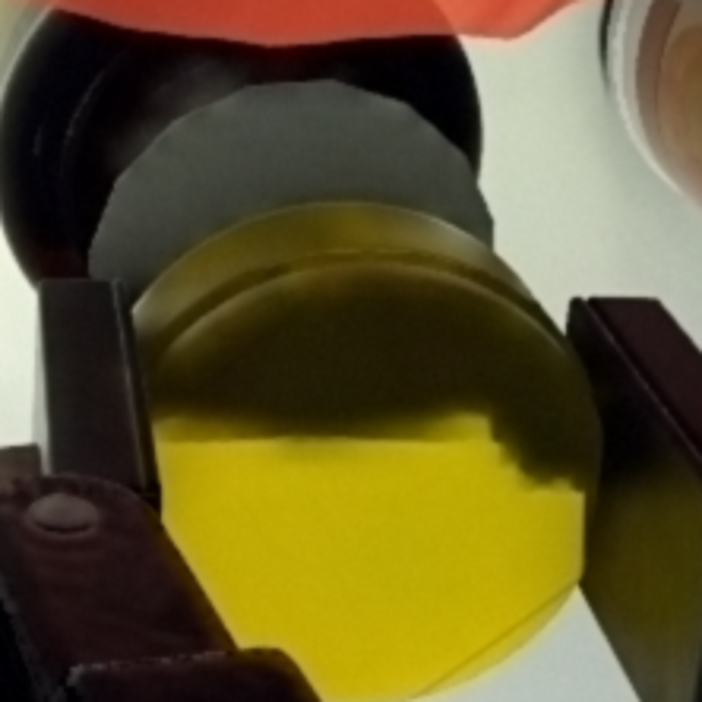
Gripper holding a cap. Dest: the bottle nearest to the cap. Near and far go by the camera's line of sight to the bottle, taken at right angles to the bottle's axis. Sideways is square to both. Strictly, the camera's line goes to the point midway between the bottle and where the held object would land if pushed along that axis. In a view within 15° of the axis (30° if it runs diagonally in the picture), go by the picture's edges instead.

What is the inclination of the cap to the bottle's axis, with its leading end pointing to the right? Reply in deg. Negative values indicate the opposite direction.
3
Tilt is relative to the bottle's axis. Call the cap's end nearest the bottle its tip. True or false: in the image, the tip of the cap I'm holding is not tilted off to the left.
True
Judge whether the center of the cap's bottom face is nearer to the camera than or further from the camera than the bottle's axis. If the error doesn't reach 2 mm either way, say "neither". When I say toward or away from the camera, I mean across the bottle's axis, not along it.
Further
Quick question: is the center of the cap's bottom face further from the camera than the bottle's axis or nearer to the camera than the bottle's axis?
Further
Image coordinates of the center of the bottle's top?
(292, 274)
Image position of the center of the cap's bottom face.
(329, 414)
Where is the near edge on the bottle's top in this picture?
(212, 101)
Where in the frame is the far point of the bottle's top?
(367, 437)
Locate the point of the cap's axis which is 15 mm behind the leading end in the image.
(361, 507)
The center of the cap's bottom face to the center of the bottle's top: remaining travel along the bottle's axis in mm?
8.1 mm
